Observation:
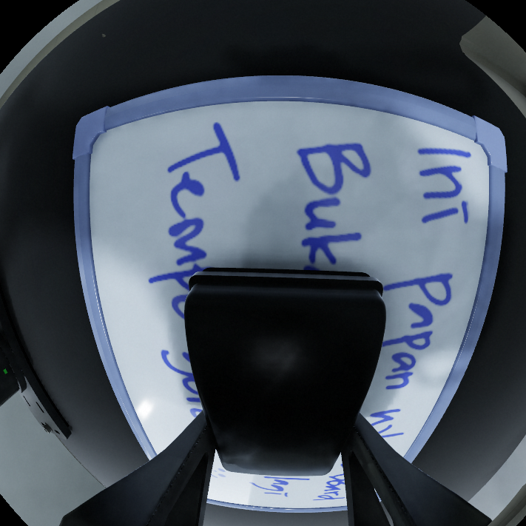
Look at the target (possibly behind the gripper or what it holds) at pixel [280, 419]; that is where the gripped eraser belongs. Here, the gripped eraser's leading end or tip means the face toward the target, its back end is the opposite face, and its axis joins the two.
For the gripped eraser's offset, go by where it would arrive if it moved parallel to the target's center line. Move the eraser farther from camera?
Yes
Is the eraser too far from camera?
No
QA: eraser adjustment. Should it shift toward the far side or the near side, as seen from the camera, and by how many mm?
Far side, 24.3 mm
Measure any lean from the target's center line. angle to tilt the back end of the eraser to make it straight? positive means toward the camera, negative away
+6°
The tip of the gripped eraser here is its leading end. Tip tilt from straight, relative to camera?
6° toward the camera.
